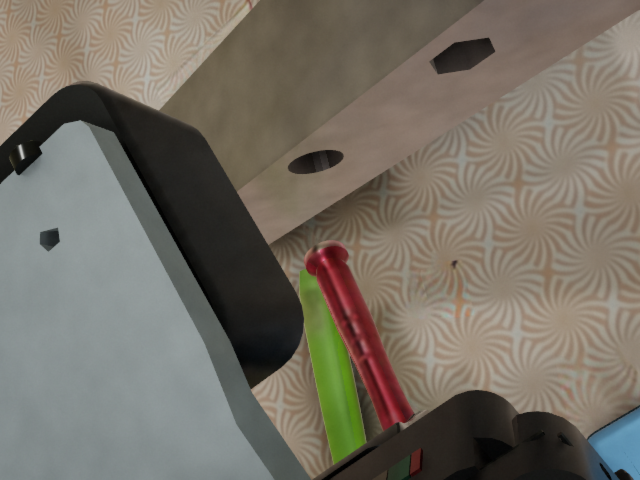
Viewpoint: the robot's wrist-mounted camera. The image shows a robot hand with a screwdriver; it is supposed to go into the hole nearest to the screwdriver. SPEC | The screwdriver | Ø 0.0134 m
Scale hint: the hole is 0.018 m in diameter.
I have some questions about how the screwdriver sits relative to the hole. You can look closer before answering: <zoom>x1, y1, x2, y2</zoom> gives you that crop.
<zoom>220, 110, 520, 410</zoom>
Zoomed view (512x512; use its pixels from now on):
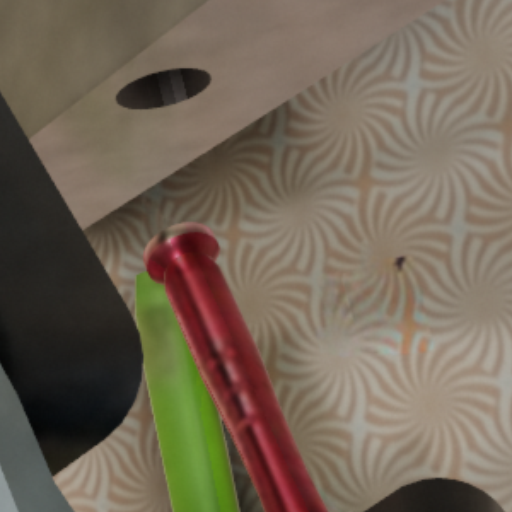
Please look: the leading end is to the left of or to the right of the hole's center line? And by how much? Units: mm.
left, 4.2 mm
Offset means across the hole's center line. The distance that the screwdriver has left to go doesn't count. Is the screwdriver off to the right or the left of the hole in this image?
The left
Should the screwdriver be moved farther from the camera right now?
Yes
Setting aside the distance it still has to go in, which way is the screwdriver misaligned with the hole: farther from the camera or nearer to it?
Nearer
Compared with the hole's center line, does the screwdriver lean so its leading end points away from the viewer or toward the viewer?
away
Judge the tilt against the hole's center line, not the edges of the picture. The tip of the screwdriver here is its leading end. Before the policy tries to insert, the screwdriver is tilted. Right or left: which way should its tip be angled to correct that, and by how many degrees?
Right, 8 degrees
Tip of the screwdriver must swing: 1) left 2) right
2
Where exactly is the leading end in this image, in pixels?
[177, 245]
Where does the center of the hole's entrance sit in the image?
[163, 89]
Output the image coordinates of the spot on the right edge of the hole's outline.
[211, 77]
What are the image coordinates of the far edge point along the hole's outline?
[167, 106]
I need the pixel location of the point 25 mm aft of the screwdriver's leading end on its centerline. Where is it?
[224, 352]
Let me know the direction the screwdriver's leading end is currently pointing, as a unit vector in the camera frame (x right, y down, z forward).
[-0.31, -0.70, 0.65]
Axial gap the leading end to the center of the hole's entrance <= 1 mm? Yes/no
no
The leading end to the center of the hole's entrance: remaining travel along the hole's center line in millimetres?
29.9 mm
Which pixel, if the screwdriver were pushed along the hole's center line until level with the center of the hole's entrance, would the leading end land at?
[140, 91]
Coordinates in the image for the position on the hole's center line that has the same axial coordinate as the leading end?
[200, 242]
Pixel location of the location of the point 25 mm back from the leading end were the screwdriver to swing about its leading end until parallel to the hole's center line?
[209, 382]
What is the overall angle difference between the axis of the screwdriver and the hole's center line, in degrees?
27°
